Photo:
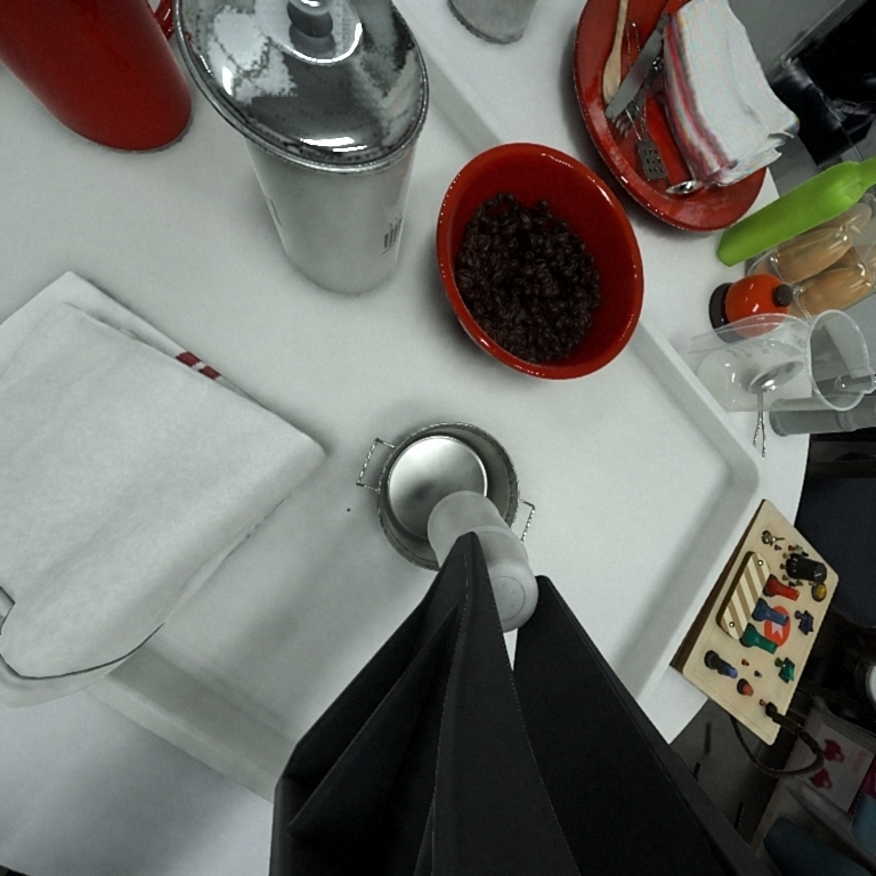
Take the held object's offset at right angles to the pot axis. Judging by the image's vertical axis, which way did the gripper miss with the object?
Down
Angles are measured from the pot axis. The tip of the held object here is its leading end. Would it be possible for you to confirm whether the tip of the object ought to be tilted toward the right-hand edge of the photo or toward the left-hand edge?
It ought to be tilted toward the left-hand edge.
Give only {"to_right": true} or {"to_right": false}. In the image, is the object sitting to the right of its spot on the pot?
{"to_right": true}
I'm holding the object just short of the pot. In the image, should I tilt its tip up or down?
Down
